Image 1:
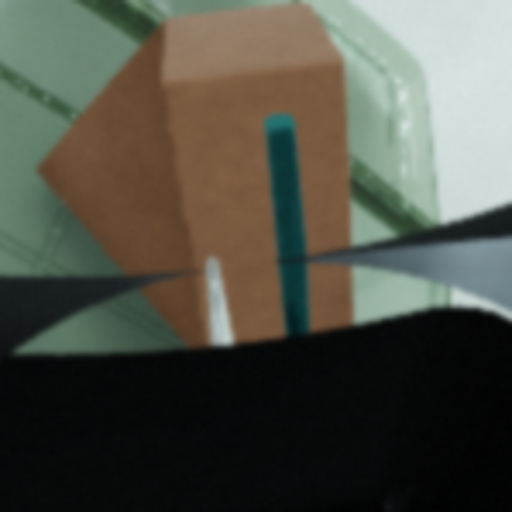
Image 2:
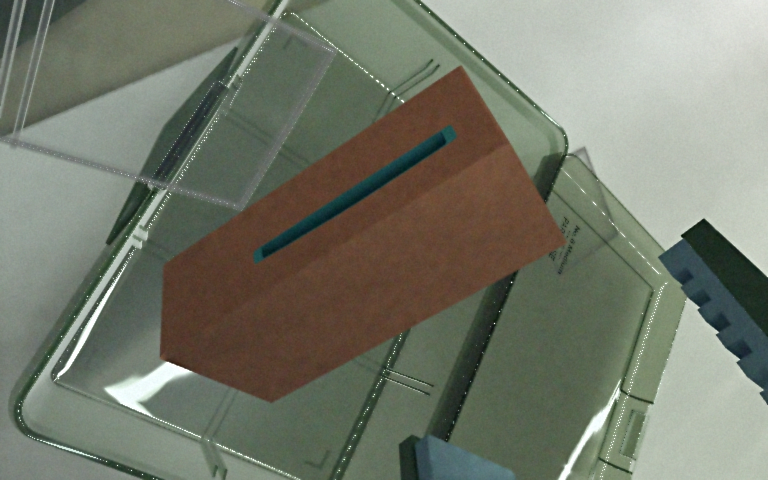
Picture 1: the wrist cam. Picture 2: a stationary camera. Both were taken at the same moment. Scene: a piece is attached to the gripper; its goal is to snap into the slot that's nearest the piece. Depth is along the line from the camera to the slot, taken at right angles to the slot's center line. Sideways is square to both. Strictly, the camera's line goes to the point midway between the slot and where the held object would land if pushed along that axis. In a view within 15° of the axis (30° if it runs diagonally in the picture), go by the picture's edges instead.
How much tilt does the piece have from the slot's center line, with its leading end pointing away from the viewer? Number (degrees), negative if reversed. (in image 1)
-24
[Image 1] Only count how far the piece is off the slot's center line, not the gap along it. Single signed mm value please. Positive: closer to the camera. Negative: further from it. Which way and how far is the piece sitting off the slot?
-4.9
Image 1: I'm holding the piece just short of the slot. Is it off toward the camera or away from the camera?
It's off away from the camera.
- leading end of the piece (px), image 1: (225, 333)
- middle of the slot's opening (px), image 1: (292, 256)
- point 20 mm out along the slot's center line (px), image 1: (306, 316)
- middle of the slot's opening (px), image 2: (348, 199)
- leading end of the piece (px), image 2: (285, 138)
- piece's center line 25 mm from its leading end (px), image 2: (179, 100)
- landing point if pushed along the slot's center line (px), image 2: (320, 172)
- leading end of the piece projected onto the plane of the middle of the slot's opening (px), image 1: (221, 289)
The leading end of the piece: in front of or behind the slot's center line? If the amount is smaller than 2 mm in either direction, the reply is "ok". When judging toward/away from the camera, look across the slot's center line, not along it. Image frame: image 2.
behind
